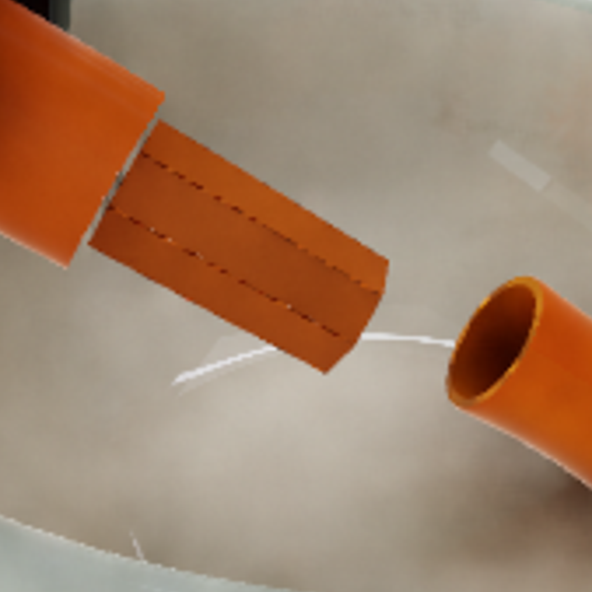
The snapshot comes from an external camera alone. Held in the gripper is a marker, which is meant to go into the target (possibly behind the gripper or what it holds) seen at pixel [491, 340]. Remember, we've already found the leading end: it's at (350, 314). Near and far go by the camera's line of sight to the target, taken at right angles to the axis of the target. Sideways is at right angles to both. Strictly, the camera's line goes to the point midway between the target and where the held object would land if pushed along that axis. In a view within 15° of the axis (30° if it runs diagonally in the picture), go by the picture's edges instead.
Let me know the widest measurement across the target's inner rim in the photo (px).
129

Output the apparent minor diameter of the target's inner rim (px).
57

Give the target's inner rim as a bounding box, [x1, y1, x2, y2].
[451, 284, 535, 399]

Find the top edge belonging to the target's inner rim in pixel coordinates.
(526, 284)

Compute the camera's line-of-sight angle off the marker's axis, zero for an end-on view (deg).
72

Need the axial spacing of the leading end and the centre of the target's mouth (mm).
18.1

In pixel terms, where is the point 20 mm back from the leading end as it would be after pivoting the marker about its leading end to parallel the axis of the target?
(177, 216)

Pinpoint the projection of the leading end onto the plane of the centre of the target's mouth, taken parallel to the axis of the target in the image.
(488, 392)

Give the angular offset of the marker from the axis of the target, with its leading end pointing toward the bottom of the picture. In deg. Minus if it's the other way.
0

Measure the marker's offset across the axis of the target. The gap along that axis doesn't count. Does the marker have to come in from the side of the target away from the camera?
No

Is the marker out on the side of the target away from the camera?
No

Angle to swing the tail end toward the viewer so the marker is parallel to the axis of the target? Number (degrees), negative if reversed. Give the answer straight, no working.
0

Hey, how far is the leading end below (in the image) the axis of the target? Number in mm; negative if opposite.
5.2
